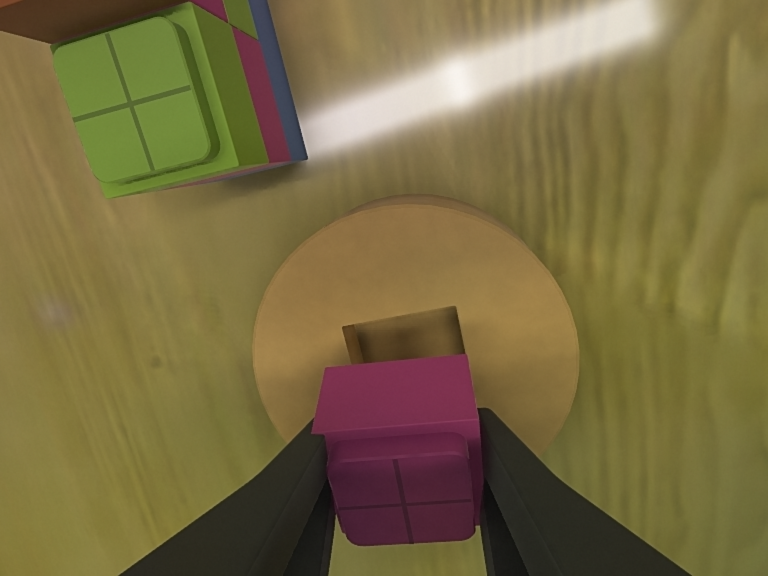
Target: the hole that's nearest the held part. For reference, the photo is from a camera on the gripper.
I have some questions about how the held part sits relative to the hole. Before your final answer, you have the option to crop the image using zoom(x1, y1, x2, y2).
zoom(210, 200, 550, 540)
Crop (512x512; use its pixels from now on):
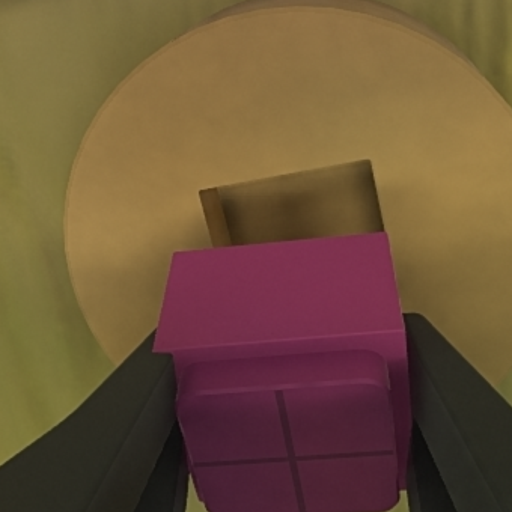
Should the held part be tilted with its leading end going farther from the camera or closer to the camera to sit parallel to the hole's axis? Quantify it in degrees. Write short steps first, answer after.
Leading end at (292, 321)
20 mm back along its center line: (292, 430)
If it were straight, that would be at (281, 399)
The difference has a component of 31.6 px farther from the camera
At about 6.45 px/mm, that's 31.6 / 6.45 = 4.9 mm
Its tail end leans asin(4.9 / 20) = 14° that way, so its leading end points closer to the camera
Answer: Farther, 14°
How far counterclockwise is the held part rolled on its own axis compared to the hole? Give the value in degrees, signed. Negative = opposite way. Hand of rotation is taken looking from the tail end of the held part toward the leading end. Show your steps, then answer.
Across its leading end, its midline runs from (192, 329) to (394, 312)
Matched to the hole, that would run from (195, 336) to (393, 305)
So it's rolled about 6° clockwise
Answer: -6
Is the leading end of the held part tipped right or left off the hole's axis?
Left
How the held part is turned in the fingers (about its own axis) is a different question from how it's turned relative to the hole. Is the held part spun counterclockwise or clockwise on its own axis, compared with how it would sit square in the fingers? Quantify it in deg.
Counterclockwise, 7°
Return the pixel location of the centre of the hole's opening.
(301, 254)
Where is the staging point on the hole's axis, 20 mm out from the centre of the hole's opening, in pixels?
(294, 307)
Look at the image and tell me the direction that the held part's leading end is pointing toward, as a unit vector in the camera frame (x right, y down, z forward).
[0.03, -0.51, 0.86]
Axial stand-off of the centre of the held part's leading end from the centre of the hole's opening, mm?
25.1 mm
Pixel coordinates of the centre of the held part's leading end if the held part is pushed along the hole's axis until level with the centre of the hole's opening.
(301, 252)
